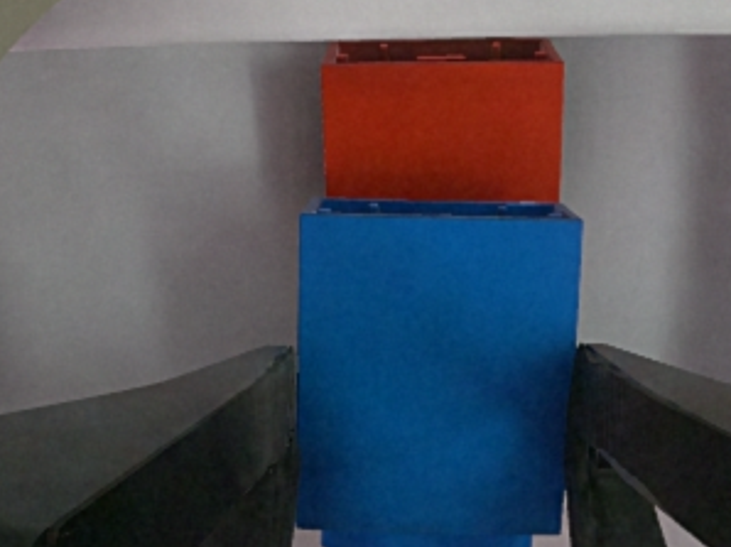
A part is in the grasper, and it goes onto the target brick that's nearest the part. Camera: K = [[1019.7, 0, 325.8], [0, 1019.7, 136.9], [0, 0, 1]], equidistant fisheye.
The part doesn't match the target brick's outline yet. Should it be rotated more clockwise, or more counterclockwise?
It should be rotated more counterclockwise.
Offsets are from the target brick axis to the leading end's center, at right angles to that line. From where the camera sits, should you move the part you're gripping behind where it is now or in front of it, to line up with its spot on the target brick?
In front
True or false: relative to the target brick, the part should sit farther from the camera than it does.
False
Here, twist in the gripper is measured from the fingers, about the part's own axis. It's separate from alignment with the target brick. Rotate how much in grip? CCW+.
+2°
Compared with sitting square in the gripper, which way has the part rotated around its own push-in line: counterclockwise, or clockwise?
It has rotated clockwise, by 2 degrees.
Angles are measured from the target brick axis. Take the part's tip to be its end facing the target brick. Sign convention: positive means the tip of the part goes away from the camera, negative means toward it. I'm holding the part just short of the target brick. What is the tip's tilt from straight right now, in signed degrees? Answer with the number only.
14
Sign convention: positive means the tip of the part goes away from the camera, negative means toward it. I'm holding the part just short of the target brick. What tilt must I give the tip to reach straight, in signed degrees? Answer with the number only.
-14
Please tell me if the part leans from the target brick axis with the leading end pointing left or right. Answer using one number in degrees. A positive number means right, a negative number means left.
-1
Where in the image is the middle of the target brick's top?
(443, 202)
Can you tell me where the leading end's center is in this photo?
(433, 348)
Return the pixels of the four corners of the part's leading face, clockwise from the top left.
(312, 197), (562, 202), (545, 486), (307, 480)
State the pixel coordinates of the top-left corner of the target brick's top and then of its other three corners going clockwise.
(318, 63), (566, 60), (555, 328), (329, 330)
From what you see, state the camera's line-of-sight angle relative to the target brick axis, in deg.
21
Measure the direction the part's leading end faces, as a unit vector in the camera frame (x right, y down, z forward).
[0.08, -0.05, 1.00]
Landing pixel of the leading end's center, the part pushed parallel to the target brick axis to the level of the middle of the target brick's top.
(431, 302)
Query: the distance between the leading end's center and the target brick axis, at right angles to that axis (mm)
15.1
